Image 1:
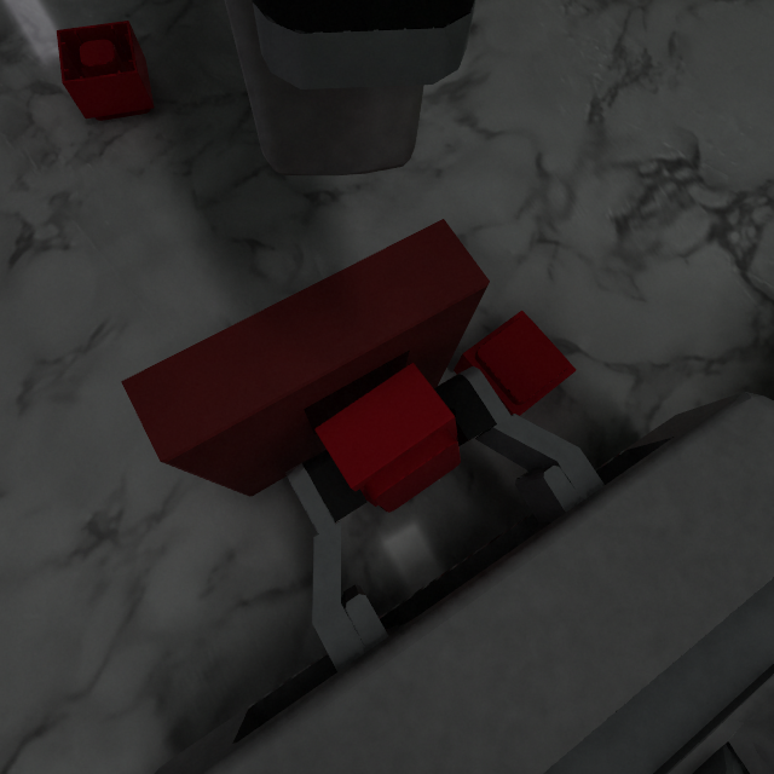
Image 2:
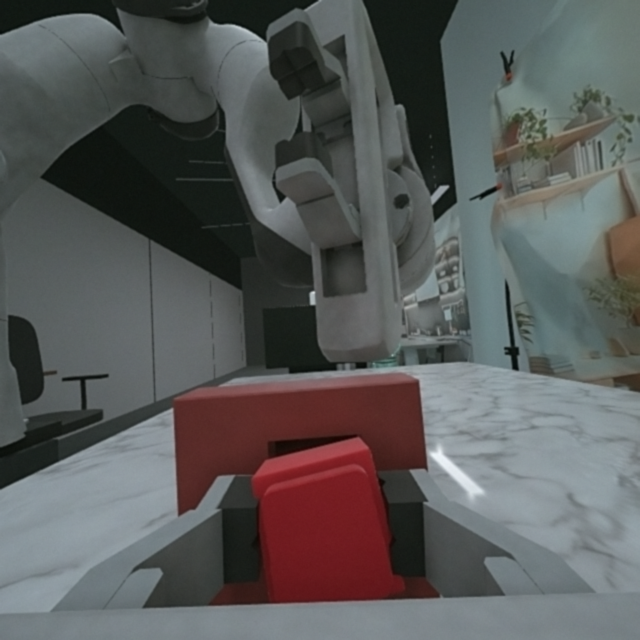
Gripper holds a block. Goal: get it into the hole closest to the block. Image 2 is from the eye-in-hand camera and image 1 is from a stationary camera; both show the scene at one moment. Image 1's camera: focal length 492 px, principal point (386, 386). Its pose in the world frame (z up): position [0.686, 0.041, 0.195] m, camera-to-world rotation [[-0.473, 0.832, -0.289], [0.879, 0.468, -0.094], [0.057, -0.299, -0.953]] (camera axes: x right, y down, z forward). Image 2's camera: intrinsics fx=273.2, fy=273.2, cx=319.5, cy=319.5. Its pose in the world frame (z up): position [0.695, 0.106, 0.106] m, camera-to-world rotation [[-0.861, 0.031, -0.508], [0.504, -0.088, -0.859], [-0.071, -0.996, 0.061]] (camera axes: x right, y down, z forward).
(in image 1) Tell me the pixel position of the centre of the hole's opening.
(358, 395)
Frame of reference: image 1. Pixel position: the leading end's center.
(375, 413)
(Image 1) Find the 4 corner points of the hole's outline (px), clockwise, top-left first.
(303, 409), (410, 349), (400, 385), (314, 434)
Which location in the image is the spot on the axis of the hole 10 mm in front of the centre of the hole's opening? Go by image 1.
(375, 424)
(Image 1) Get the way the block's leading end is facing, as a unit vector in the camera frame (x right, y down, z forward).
[-0.54, -0.74, 0.40]
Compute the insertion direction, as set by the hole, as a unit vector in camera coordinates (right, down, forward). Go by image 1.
[-0.52, -0.82, 0.23]
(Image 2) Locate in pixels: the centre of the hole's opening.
(318, 486)
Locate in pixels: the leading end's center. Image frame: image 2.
(323, 501)
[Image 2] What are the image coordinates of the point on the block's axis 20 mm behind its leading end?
(325, 534)
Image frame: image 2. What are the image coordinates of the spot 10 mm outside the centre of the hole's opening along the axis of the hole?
(318, 504)
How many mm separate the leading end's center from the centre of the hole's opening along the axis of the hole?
7.0 mm
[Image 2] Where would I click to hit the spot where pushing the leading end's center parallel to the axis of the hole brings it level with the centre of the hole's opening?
(323, 489)
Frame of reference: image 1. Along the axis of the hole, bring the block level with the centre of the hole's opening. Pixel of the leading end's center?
(363, 394)
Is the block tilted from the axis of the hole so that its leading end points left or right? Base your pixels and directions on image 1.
left
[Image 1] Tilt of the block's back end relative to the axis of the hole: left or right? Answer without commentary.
right
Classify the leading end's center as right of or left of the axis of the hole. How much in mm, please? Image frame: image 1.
right, 1.5 mm
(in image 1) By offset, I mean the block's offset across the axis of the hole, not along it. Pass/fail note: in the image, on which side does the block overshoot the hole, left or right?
Right
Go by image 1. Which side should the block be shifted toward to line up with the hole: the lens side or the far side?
the lens side
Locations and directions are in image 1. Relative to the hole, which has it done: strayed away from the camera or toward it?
away
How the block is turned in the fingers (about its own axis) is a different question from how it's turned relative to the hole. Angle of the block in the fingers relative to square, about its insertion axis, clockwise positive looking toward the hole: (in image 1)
-11°
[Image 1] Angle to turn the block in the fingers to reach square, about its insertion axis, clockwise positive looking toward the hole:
+11°
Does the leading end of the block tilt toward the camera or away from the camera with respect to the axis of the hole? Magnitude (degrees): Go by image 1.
away, 11°
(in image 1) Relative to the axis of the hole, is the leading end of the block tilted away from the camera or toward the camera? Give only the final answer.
away
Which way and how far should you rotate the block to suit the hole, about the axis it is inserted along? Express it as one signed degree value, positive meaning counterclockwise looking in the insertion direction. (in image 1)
-8°
